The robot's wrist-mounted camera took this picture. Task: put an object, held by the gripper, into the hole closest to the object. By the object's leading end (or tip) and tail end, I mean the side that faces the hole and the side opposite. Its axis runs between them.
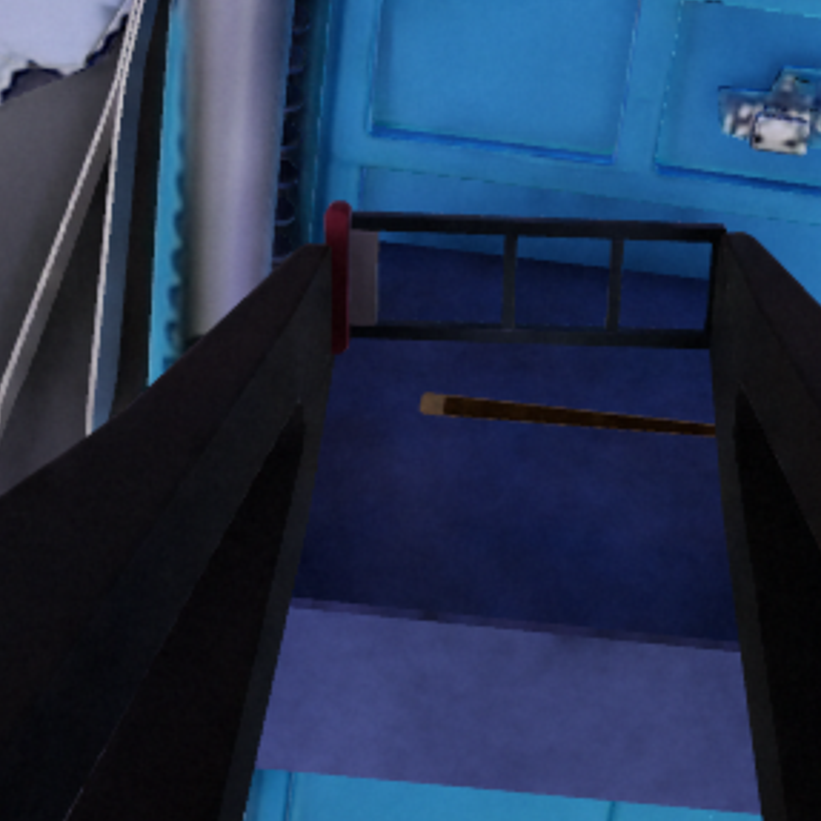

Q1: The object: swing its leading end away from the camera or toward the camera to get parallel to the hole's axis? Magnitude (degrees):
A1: Away, 1 deg
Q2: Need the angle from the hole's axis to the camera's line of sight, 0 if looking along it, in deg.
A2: 52 deg
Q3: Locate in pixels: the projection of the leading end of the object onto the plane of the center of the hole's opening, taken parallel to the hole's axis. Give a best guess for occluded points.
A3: (493, 549)
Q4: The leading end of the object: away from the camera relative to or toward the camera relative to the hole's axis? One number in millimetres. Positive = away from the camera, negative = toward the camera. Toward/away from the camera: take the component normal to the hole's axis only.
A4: -23
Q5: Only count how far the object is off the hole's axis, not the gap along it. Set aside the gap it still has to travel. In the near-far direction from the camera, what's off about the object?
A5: It's too near the camera.
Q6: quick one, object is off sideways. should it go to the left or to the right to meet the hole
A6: to the right
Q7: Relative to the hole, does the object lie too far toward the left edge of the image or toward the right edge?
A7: It lies too far toward the left edge.
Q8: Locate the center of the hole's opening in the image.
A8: (602, 422)
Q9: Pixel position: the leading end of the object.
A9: (522, 354)
